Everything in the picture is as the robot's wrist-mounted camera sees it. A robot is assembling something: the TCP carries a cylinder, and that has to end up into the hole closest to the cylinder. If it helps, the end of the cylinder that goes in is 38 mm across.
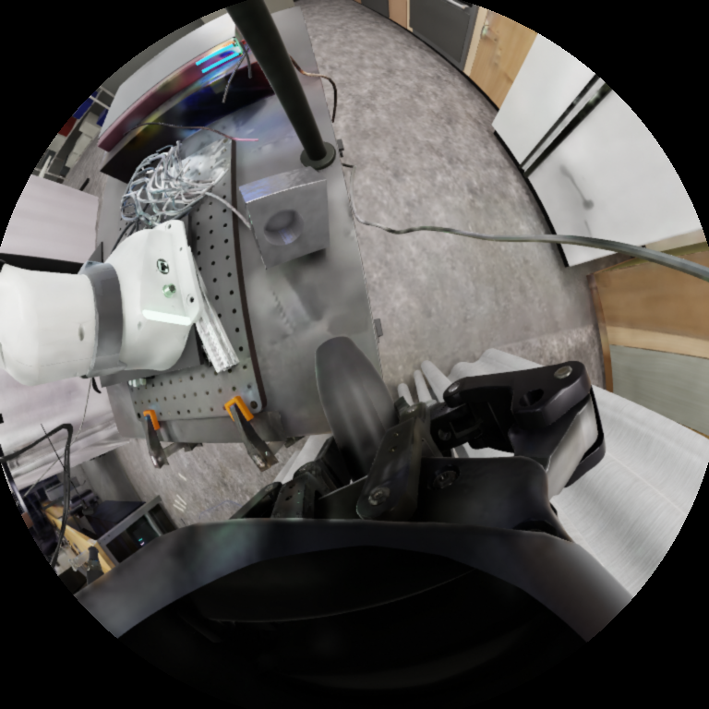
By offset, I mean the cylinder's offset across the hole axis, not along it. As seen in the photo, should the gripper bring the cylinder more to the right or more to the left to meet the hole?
It should bring it more to the right.
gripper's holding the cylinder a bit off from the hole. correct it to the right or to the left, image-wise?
to the right
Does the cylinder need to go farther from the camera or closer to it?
Farther from the camera, by 7 mm.
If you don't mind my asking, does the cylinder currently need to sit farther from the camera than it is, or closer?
farther
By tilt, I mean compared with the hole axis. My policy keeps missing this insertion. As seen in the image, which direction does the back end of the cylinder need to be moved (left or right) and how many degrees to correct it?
Right, 5 degrees
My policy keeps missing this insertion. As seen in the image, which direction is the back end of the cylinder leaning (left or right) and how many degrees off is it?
Left, 5 degrees
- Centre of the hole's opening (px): (284, 227)
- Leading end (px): (333, 346)
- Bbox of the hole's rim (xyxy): [263, 209, 304, 245]
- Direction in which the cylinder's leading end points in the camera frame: [-0.38, -0.83, 0.41]
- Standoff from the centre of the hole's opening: 146 mm
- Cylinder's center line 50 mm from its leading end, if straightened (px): (371, 416)
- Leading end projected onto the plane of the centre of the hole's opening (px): (270, 229)
